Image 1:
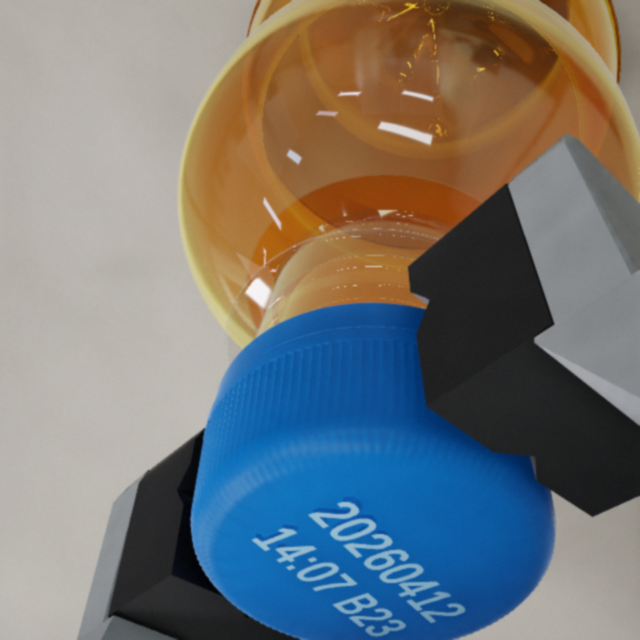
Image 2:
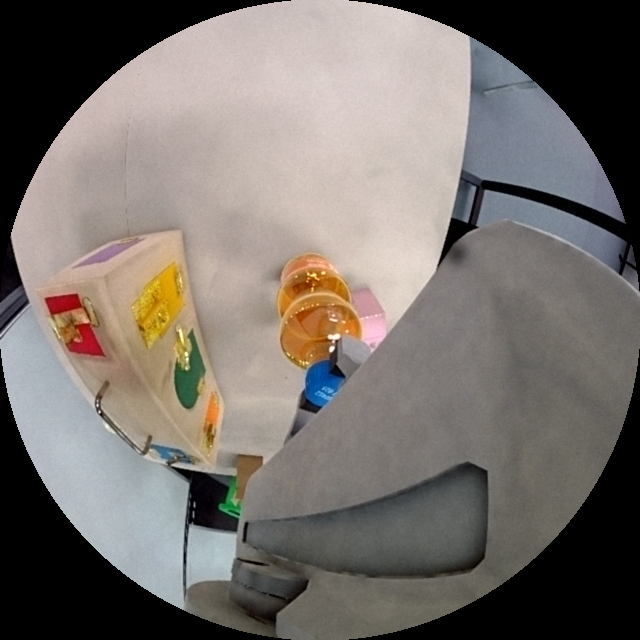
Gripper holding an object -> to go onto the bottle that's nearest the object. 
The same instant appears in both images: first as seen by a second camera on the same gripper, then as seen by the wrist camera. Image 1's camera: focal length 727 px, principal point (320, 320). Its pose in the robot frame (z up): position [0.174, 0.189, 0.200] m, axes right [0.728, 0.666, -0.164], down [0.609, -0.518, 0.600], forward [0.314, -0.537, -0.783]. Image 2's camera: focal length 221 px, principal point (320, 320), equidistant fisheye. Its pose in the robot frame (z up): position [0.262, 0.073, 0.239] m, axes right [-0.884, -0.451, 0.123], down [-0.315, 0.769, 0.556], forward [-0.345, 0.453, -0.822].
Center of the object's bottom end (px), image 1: (370, 423)
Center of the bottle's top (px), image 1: (378, 393)
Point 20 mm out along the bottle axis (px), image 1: (350, 579)
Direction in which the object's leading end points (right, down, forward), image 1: [0.06, -0.62, 0.78]
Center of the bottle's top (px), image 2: (328, 369)
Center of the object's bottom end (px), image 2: (329, 375)
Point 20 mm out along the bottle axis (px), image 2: (333, 396)
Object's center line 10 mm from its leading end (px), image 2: (330, 388)
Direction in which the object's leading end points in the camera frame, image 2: [-0.01, -0.57, 0.82]
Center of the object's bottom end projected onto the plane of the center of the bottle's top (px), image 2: (328, 370)
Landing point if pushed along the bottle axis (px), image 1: (375, 391)
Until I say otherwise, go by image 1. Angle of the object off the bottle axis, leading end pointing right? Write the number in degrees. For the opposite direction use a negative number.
-6.3
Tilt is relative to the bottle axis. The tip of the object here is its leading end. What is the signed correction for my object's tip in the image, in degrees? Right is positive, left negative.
6.3°
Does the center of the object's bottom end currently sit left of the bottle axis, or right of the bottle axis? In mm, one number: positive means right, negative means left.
0
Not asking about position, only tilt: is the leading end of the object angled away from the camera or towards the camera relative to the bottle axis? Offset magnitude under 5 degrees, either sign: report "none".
none
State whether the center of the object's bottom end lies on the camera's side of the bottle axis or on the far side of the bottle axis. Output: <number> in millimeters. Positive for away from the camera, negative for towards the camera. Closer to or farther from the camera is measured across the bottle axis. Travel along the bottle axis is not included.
0
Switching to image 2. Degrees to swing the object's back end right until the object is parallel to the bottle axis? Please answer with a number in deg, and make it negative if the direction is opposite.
6.3
